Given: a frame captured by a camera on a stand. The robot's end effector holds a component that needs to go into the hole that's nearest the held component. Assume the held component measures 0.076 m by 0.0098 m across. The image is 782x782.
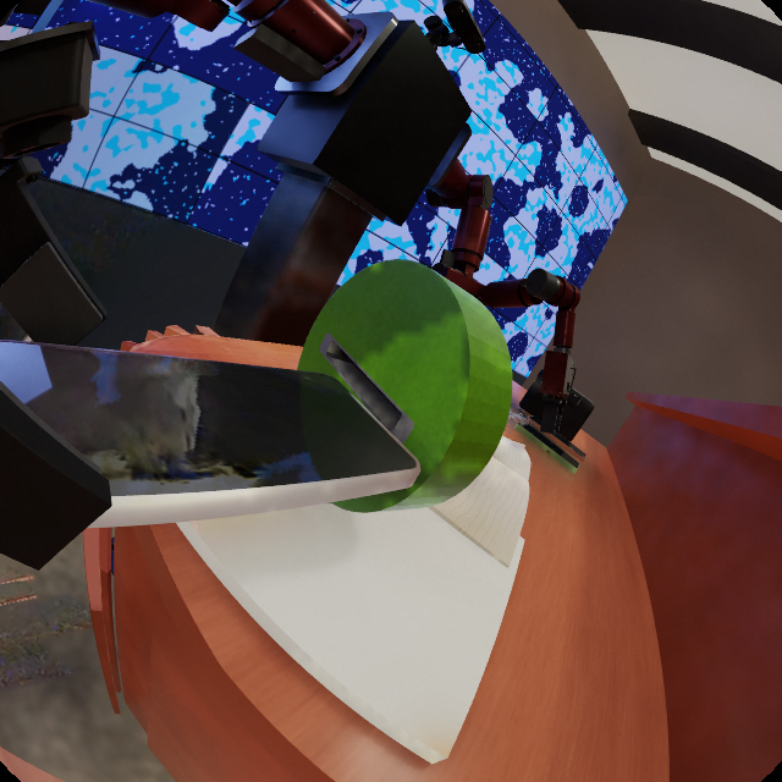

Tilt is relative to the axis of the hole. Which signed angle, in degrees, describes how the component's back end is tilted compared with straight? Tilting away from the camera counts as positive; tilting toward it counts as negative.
-3.2°
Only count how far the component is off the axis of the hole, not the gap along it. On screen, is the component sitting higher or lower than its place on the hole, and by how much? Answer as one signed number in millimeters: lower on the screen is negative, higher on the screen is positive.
-19.7 mm
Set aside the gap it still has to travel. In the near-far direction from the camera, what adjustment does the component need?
Move it farther from the camera.
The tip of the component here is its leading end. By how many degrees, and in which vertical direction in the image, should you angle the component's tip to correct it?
6.2° down
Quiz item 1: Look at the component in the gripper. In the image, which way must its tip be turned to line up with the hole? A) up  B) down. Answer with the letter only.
B
